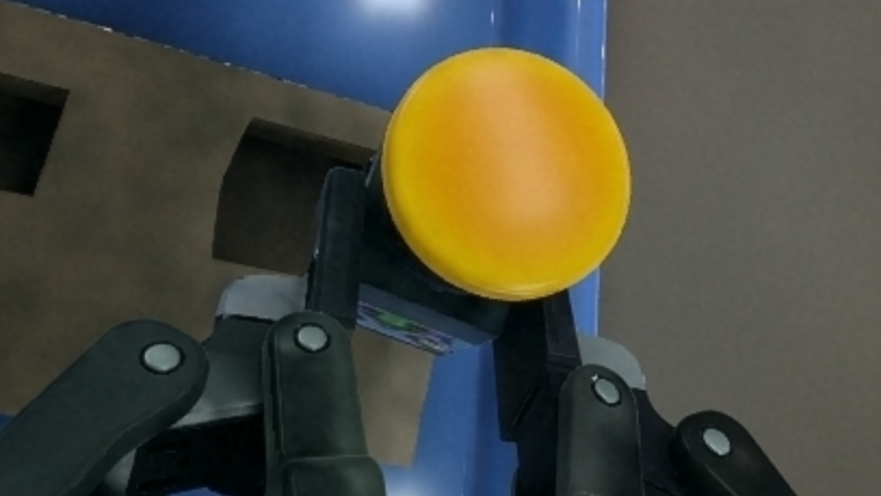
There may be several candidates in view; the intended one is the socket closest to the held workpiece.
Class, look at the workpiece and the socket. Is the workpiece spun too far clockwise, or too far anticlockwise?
clockwise
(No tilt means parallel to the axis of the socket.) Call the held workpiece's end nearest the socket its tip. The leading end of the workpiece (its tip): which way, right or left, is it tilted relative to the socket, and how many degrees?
Right, 5°
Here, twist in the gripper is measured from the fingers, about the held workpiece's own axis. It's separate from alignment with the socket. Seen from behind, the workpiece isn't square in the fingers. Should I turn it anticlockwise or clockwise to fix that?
anticlockwise
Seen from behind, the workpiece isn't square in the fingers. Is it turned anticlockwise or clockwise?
clockwise
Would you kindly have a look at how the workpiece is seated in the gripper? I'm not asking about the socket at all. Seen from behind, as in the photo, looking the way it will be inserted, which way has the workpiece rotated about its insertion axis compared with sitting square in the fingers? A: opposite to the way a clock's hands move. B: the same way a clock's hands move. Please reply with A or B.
B
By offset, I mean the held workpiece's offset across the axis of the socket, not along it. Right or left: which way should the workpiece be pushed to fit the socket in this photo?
It should be pushed to the left.
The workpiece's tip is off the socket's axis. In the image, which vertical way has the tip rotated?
Down
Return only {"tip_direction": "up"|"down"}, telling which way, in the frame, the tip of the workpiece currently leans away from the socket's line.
{"tip_direction": "down"}
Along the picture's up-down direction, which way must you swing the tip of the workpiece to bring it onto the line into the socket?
Upward
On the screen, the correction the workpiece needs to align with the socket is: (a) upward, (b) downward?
(a) upward
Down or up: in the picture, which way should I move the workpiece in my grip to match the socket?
up
